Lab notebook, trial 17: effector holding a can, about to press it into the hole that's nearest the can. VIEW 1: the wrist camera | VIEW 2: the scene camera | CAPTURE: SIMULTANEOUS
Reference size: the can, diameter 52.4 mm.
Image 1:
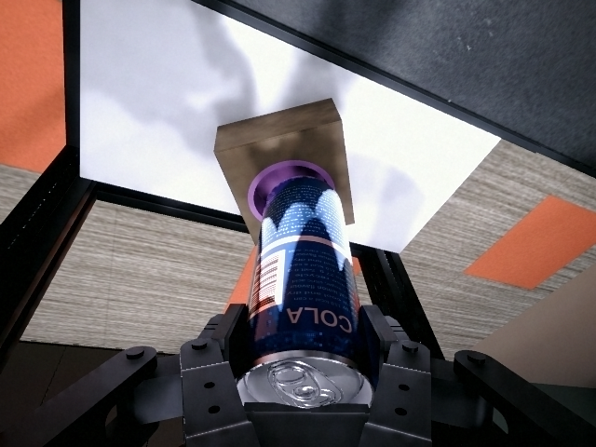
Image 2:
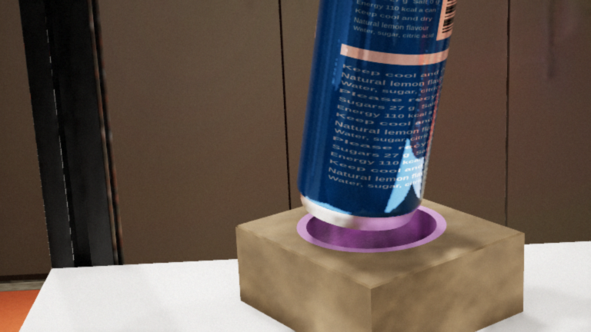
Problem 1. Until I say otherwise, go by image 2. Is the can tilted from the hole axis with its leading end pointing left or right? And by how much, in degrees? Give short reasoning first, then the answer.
Leading end at [356, 207]
50 mm back along its center line: [373, 93]
If it were straight, that would be at [352, 90]
The difference has a component of 20.7 px right
At about 2.51 px/mm, that's 20.7 / 2.51 = 8.2 mm
Its rear end leans asin(8.2 / 50) = 9° that way, so its leading end points left
Answer: 9° left
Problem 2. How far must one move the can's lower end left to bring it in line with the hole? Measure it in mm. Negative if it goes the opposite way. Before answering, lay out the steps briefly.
Leading end at [356, 207], hole at [371, 224]
Gap along the axis ≈ 8.9 mm
Pushed straight in, it lands at [357, 227]
Its miss has a component of 14.0 px left
Scale that way ≈ 2.39 px/mm
Offset = 14.0 / 2.39 = 5.9 mm
Answer: -5.9
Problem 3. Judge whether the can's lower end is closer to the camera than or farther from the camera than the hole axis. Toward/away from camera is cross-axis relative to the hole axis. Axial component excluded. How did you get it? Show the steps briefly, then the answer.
Image 2: leading end at [356, 207], hole at [371, 224]
Image 1: leading end at [302, 205], hole at [292, 198]
Let g be the gap along the axis, d the offset away from image 2's camera, and s the offset to the right in image 2
s ≈ -5.9 mm
In image 2 it looks 7.1 mm out along the axis: 0.94 g + 0.35 d = 7.1
In image 1 it looks 6.8 mm across the axis (right is positive): -0.55 d - 0.83 s = 6.8
Solving: g = 8.8 mm, d = -3.5 mm
Answer: Closer
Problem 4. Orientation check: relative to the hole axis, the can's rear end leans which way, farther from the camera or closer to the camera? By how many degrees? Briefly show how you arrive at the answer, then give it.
If it were straight, the can would be seen about 71° from end-on
It's seen about 67° from end-on
Its rear end leans 71 - 67 = 4° closer to the camera, so its leading end points farther from the camera
Answer: 4° closer
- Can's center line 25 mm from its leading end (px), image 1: [303, 225]
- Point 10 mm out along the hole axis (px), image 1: [293, 207]
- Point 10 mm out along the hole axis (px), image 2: [370, 202]
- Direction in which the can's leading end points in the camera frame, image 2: [-0.12, 0.92, 0.36]
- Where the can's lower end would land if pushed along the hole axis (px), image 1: [301, 197]
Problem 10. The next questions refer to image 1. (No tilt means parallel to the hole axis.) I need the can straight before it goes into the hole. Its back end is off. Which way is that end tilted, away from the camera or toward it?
Toward the camera.
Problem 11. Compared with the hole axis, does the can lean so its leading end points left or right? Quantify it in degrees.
6° right
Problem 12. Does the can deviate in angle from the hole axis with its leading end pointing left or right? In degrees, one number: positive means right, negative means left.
6
